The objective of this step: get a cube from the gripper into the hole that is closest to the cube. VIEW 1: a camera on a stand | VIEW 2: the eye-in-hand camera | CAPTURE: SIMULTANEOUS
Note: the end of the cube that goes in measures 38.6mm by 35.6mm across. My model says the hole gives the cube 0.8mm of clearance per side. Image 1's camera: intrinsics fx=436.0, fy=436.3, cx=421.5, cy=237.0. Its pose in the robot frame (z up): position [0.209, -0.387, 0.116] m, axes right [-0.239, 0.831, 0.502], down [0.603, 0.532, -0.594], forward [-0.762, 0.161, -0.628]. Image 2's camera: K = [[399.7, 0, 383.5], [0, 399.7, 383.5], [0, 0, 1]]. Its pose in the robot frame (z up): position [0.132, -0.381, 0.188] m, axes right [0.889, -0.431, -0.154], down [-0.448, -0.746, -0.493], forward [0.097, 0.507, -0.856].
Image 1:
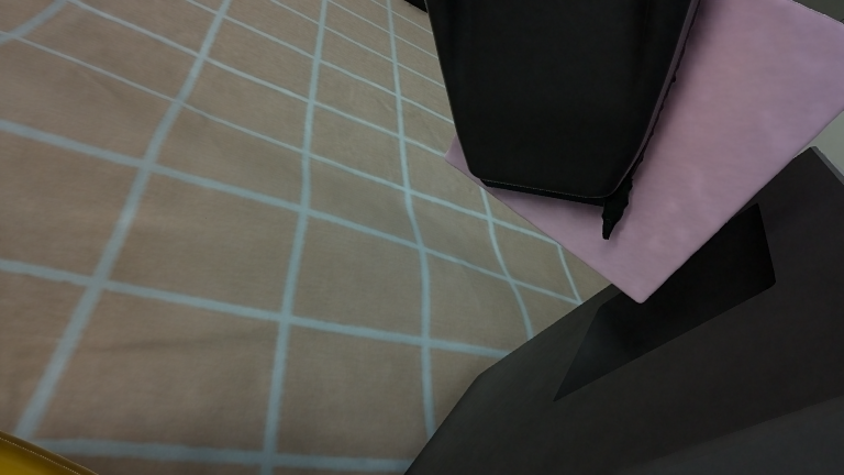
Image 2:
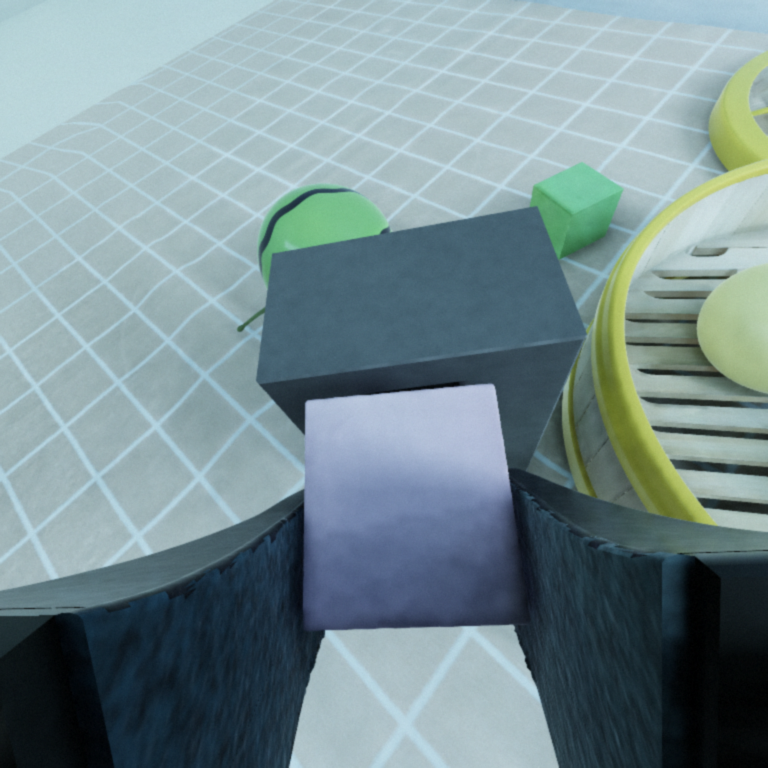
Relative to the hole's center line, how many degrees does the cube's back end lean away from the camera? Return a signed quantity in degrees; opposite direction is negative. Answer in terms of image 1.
5

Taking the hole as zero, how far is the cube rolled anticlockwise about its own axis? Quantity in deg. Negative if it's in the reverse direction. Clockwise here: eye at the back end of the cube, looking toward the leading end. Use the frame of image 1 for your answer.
-2

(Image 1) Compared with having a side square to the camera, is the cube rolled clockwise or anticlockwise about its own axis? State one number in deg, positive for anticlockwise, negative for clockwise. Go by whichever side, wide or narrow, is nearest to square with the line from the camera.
-10

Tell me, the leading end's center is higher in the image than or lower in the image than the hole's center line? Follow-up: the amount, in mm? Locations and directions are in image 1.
higher, 23.5 mm

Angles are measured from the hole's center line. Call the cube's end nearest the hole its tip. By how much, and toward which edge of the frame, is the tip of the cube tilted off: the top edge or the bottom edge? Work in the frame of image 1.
9° toward the top edge

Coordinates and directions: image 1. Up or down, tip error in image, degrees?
Up 9°

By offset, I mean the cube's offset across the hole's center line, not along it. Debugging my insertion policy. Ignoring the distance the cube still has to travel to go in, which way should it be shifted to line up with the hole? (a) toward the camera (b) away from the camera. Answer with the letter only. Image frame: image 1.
b

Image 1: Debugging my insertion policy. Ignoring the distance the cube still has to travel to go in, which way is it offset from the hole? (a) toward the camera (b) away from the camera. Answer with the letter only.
a

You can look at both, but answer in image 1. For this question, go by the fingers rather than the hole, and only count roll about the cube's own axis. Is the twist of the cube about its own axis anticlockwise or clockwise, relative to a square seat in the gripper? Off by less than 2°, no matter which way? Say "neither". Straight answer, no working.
neither
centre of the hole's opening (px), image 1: [657, 299]
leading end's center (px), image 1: [748, 174]
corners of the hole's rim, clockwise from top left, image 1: [598, 307], [758, 201], [777, 284], [552, 402]
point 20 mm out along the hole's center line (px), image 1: [579, 222]
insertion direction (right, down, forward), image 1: [0.67, 0.72, -0.15]
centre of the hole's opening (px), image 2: [405, 422]
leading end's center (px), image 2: [405, 414]
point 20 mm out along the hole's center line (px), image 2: [411, 489]
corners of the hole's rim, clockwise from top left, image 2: [324, 399], [470, 379], [468, 440], [359, 452]
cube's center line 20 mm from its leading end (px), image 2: [411, 504]
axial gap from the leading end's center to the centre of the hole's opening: 9.5 mm
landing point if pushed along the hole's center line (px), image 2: [402, 379]
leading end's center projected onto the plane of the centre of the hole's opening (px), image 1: [798, 219]

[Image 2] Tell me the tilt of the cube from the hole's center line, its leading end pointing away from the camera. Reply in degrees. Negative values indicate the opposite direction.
-10
